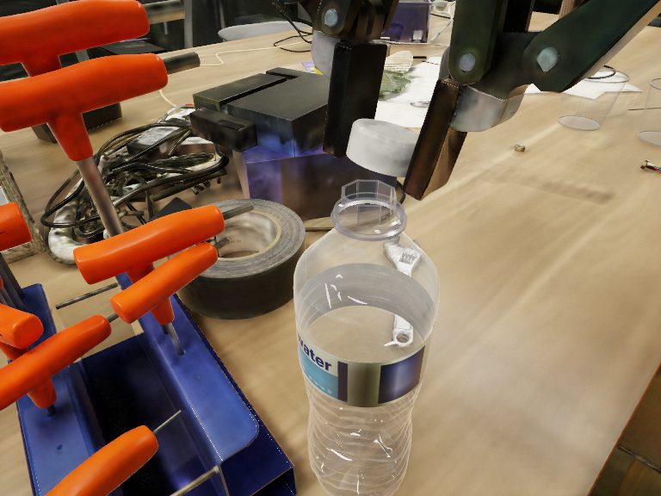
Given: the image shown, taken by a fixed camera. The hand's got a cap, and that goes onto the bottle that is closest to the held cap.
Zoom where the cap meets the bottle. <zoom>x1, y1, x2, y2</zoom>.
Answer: <zoom>320, 80, 480, 240</zoom>
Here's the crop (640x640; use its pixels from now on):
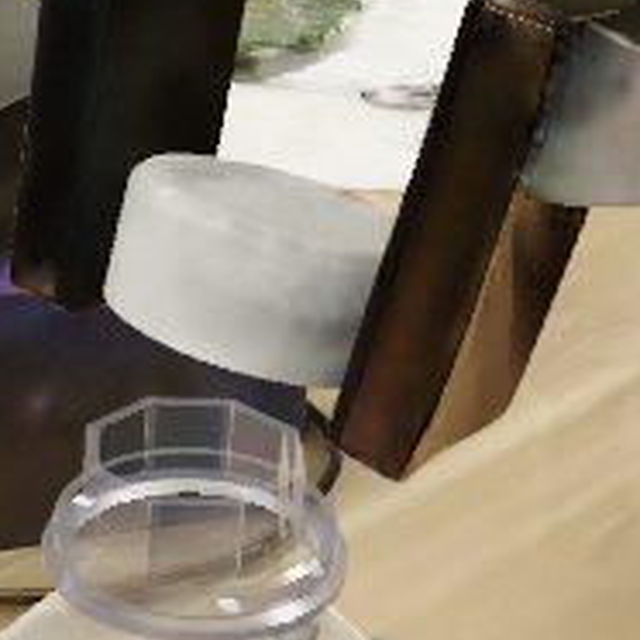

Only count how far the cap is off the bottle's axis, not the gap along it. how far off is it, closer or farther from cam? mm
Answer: closer, 2.5 mm

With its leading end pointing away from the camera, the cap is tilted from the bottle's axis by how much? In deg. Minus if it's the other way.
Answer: -8.8

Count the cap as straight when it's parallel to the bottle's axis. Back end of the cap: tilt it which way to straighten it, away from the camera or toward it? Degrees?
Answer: Toward the camera, 8.8°

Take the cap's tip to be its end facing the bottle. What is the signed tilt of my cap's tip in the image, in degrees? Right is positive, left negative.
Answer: -12.8°

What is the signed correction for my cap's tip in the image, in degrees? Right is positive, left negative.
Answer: 12.8°
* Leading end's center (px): (249, 326)
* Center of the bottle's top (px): (194, 448)
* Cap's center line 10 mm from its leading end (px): (284, 216)
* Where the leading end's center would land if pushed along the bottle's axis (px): (238, 465)
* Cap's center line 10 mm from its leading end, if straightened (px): (258, 217)
